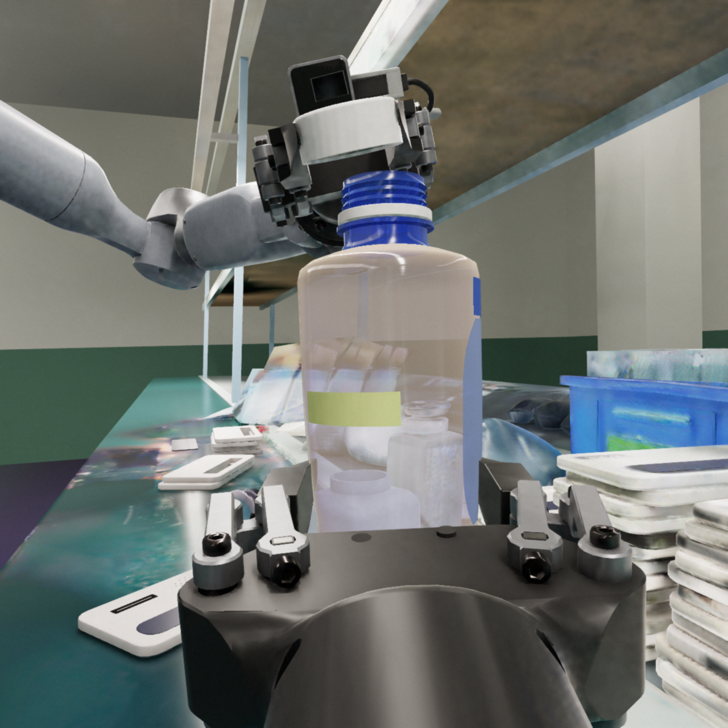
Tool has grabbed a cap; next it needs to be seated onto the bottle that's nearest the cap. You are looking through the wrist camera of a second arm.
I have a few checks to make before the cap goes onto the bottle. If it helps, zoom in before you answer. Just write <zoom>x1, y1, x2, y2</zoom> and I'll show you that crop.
<zoom>210, 20, 500, 310</zoom>
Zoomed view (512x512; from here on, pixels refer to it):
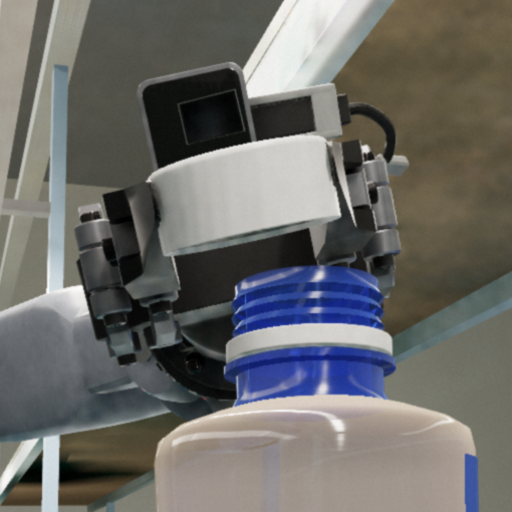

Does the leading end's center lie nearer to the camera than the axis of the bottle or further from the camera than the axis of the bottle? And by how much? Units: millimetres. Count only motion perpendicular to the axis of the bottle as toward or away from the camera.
nearer, 7 mm

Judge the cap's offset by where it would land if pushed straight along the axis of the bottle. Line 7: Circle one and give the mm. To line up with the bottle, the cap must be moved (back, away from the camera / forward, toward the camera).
Back, away from the camera, 7 mm

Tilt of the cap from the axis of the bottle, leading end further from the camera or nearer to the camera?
further

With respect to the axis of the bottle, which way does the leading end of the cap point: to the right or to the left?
right

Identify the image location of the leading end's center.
[252, 237]

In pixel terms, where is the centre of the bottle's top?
[306, 286]

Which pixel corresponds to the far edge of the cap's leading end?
[250, 241]

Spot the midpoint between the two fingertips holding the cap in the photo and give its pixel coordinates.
[243, 178]

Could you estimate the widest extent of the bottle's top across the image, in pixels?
143 px

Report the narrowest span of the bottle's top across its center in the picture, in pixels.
40 px

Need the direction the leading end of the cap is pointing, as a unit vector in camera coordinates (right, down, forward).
[0.20, 0.94, 0.29]

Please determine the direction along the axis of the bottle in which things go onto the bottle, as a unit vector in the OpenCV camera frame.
[0.03, 1.00, 0.03]

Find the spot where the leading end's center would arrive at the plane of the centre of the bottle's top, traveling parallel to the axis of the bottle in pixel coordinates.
[253, 279]

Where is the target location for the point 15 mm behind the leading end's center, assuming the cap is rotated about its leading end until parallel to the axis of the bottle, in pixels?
[250, 162]
